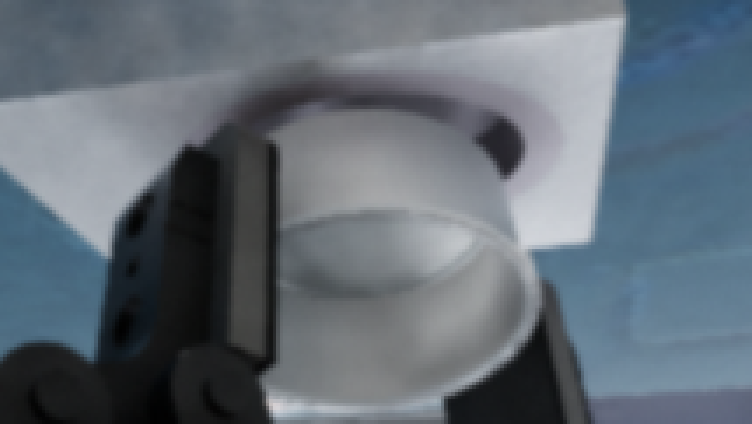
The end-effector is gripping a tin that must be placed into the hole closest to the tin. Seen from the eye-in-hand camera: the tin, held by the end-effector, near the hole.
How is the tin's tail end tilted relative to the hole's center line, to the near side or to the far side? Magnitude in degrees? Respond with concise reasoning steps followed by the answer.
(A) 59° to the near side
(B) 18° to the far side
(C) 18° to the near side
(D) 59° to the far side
If it were straight, the tin would be seen about 68° from end-on
It's seen about 50° from end-on
Its tail end leans 68 - 50 = 18° to the near side, so its leading end points to the far side
So: C
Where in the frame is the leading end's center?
(358, 210)
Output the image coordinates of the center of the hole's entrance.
(371, 166)
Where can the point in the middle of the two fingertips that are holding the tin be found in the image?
(366, 258)
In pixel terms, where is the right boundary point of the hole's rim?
(523, 154)
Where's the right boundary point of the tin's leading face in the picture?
(504, 197)
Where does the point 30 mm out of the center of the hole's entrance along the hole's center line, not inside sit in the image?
(385, 349)
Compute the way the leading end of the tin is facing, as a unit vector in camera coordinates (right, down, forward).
[-0.08, -0.72, 0.69]
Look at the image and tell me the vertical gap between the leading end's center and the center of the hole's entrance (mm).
7.2 mm
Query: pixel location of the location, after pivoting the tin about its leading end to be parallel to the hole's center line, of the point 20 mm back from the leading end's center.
(367, 333)
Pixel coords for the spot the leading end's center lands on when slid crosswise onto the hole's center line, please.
(374, 207)
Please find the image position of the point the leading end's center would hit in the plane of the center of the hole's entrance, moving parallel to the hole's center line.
(355, 169)
